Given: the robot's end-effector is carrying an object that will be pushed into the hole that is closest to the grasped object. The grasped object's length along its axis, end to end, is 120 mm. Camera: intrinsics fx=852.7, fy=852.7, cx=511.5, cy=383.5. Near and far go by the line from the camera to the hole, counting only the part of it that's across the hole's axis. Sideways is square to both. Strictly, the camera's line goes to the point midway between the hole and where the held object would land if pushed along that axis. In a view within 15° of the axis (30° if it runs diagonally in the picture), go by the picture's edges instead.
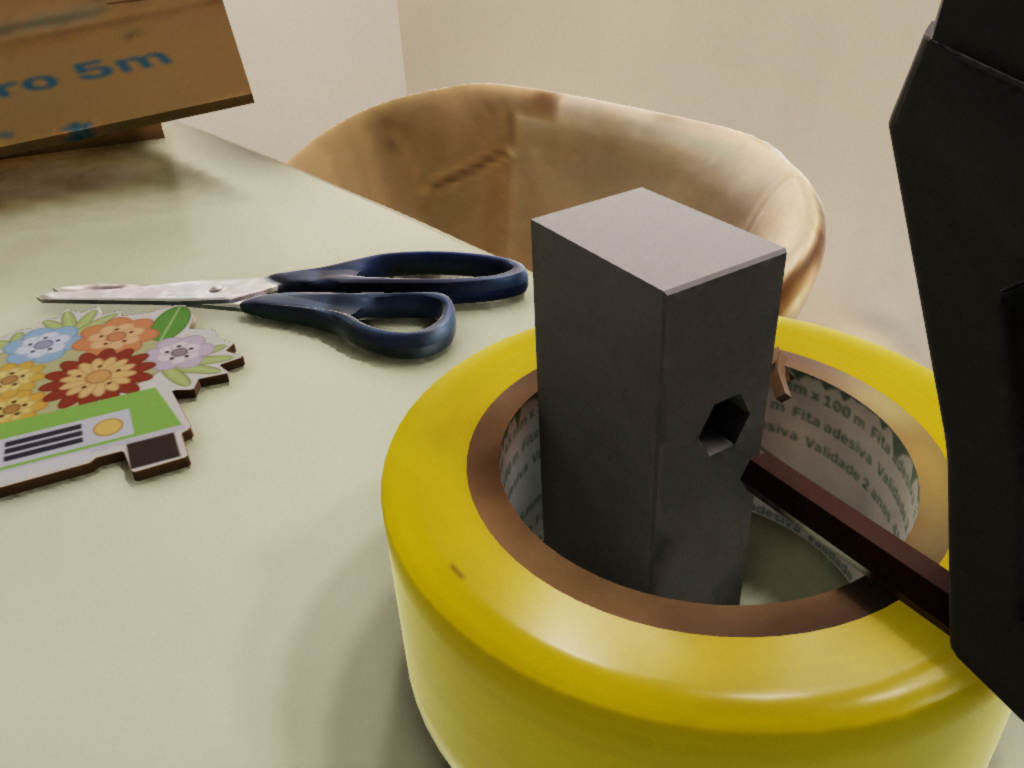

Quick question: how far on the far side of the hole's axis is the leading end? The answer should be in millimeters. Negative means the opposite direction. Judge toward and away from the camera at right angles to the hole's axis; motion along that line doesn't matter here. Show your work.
Leading end at (756,470), hole at (724,425)
Gap along the axis ≈ 7.9 mm
Pushed straight in, it lands at (723,447)
Its miss has a component of 11.8 px away from the camera
Scale that way ≈ 3.24 px/mm
Offset = 11.8 / 3.24 = 3.6 mm
Answer: 3.6
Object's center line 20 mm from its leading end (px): (852,536)
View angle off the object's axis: 58°
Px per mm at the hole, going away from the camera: 3.3
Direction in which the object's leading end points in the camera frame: [-0.52, -0.43, 0.74]
